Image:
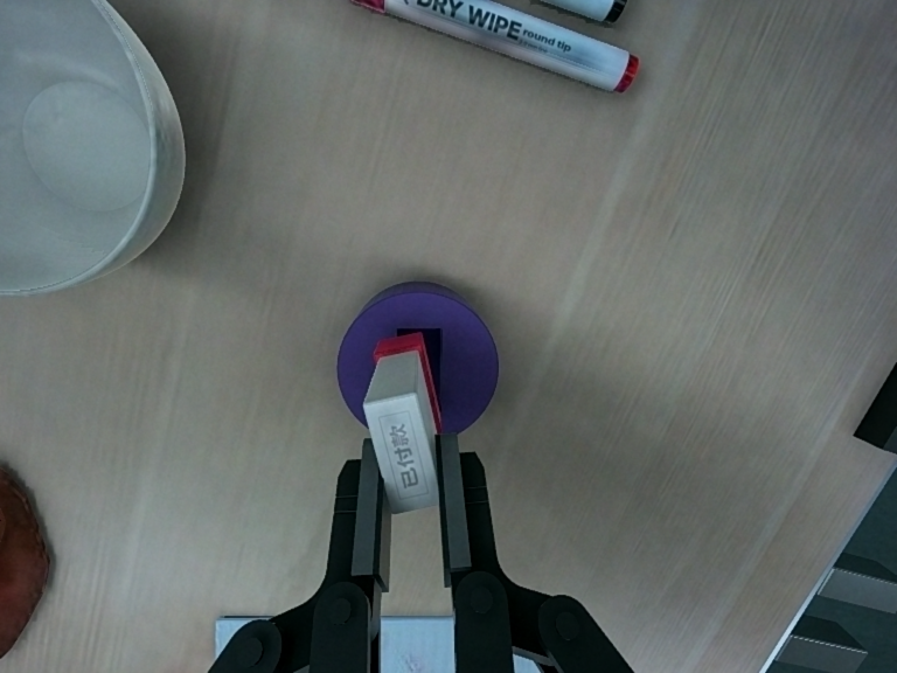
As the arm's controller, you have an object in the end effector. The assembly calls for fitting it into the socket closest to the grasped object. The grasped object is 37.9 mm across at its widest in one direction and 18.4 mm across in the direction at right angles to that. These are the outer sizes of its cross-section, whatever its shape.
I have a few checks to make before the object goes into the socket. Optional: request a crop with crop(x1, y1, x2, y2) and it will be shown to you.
crop(290, 270, 550, 530)
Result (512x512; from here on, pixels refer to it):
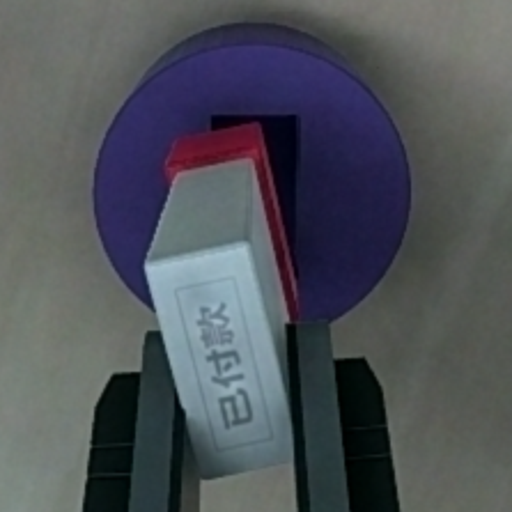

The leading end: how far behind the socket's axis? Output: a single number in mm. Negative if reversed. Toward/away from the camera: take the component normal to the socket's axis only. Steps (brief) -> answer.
Leading end at [236, 213], socket at [254, 200]
Gap along the axis ≈ 13.9 mm
Pushed straight in, it lands at [237, 192]
Its miss has a component of 7.5 px toward the viewer
Scale that way ≈ 4.09 px/mm
Offset = 7.5 / 4.09 = 1.8 mm
=> -1.8

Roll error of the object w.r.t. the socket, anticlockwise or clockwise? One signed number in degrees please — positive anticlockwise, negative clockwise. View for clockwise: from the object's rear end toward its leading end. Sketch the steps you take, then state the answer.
Across its leading end, its midline runs from [195, 222] to [278, 204]
Matched to the socket, that would run from [193, 213] to [279, 212]
So it's rolled about 12° anticlockwise
=> 12

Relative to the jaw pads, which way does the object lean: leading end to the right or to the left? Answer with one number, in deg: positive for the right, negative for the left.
-1

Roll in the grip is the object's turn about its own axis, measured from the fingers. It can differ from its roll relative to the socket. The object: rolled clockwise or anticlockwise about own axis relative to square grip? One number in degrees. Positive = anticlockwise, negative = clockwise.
9

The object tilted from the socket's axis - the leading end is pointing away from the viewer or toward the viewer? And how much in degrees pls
away, 1°
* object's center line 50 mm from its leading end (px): [228, 315]
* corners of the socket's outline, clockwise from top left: [207, 115], [300, 115], [299, 280], [210, 282]
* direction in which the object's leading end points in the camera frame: [-0.06, -0.22, 0.97]
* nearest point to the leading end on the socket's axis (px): [254, 221]
